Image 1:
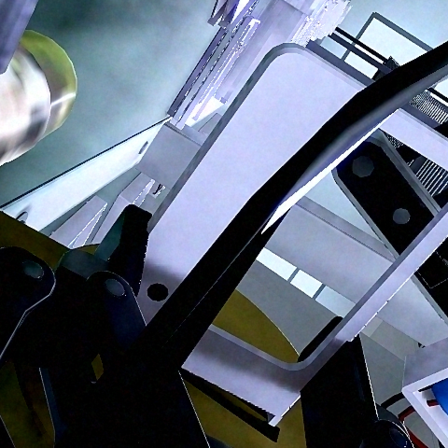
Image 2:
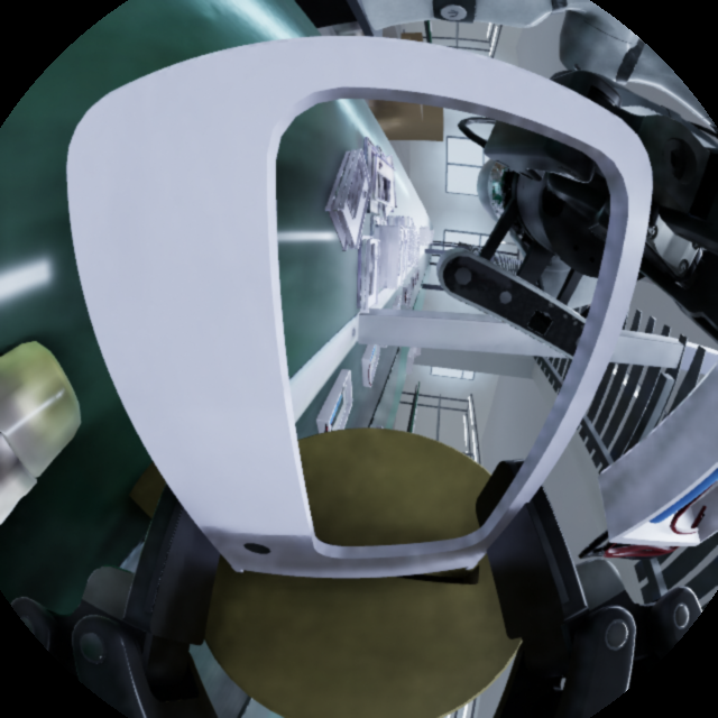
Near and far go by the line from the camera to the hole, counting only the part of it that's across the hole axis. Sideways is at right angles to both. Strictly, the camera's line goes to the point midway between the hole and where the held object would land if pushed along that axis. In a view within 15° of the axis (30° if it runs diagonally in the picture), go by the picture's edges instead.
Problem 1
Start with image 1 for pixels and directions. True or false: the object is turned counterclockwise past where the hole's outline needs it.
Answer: True

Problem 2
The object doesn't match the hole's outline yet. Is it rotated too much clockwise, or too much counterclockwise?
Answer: It's rotated too much counterclockwise.

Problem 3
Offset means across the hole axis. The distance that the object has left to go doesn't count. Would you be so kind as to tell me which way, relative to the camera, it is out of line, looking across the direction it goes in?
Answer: Toward the camera

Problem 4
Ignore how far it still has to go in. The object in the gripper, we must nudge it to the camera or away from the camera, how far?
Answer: Away from the camera, 4.9 mm.

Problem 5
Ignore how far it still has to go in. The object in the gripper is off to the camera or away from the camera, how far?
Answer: To the camera, 4.9 mm.

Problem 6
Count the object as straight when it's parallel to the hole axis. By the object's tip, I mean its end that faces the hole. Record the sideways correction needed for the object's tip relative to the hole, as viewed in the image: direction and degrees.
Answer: Right, 1.7°

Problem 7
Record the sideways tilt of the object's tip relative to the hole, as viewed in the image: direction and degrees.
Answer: Left, 1.7°

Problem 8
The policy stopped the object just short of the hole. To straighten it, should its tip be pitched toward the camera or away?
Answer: Its tip should be pitched away from the camera.
